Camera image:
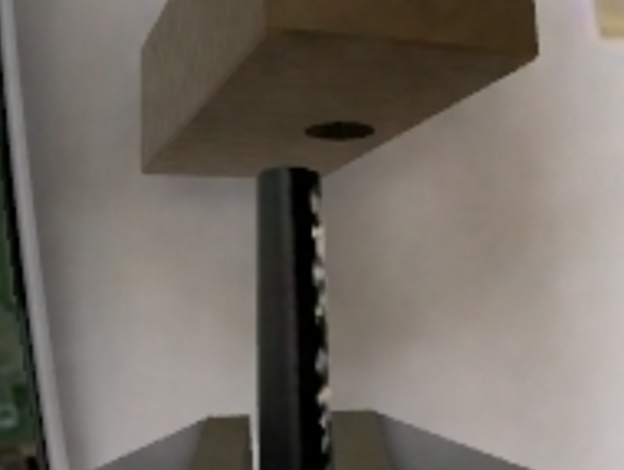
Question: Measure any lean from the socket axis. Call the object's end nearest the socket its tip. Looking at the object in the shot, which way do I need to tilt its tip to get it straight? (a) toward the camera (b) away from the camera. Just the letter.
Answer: a
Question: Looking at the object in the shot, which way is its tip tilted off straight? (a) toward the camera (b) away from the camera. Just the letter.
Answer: b
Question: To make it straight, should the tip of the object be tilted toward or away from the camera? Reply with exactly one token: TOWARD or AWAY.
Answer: TOWARD
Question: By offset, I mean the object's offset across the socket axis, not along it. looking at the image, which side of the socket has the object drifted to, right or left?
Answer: left
